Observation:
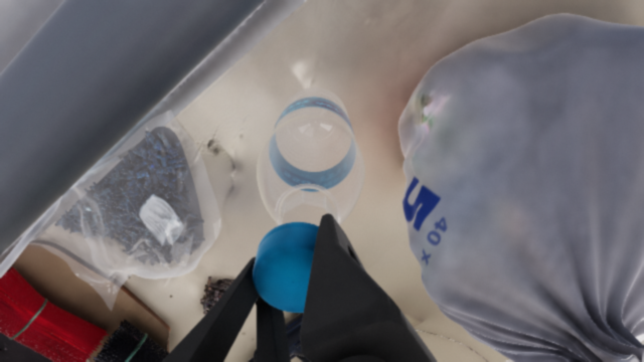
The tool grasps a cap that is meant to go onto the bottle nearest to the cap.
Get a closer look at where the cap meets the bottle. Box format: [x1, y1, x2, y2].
[190, 160, 330, 300]
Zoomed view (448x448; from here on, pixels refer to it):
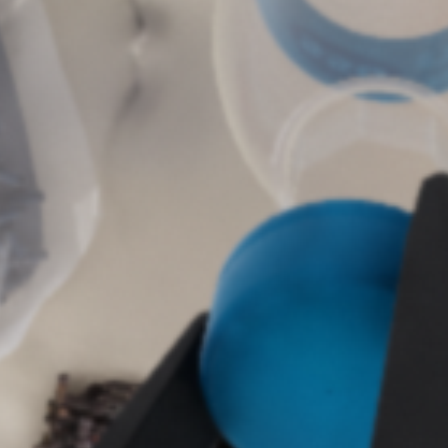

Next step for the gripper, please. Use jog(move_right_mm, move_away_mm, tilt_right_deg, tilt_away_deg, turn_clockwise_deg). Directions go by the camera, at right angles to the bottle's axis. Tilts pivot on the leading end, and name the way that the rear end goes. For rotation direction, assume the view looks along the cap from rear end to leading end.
jog(2.1, -2.3, 0, -6, 0)
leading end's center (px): (350, 310)
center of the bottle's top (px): (374, 220)
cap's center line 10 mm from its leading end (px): (344, 365)
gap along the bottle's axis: 0.0192 m
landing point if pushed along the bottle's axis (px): (357, 233)
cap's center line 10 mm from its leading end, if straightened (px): (345, 357)
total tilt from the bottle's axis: 6 degrees
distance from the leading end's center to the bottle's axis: 0.0031 m
